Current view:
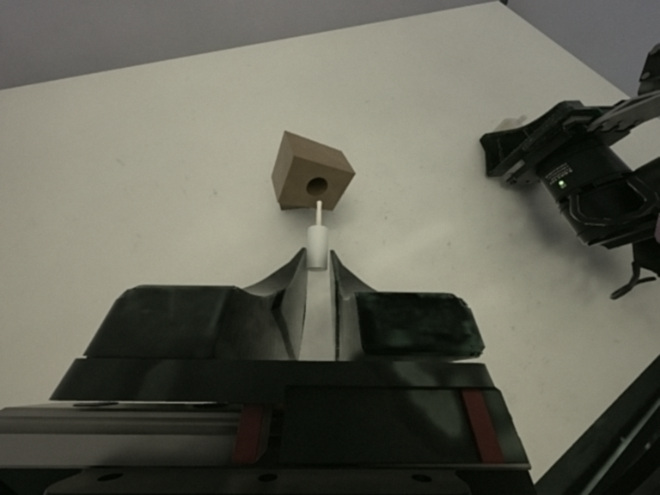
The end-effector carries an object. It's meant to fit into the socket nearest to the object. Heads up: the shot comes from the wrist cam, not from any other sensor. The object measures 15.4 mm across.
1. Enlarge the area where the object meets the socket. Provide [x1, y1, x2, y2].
[260, 140, 390, 270]
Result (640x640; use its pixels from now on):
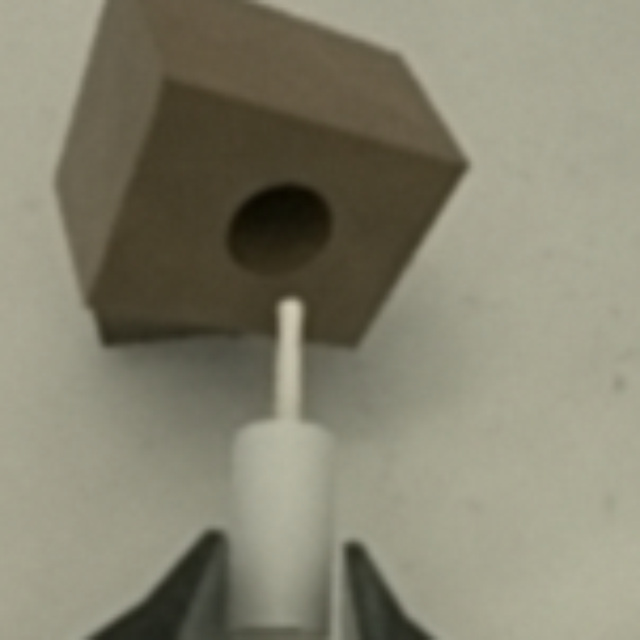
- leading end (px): x=290, y=301
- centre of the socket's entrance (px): x=280, y=231
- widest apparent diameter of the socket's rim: 111 px
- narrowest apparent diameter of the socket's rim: 87 px
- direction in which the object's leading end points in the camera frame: [0.01, -0.95, 0.31]
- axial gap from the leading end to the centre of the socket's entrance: 20.6 mm
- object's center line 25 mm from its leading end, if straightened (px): x=337, y=413
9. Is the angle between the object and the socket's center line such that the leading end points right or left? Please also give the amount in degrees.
22° right
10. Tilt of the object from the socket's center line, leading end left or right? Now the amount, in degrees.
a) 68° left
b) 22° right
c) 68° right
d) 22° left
b
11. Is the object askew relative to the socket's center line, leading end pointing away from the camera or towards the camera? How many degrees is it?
11° towards
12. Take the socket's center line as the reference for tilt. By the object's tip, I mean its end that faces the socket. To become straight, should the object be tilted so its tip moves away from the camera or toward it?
It should be tilted so its tip moves away from the camera.
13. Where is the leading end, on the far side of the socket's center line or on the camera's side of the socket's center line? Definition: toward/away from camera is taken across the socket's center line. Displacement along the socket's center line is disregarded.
camera's side
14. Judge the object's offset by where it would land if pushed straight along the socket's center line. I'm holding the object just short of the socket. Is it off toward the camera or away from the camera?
It's off toward the camera.
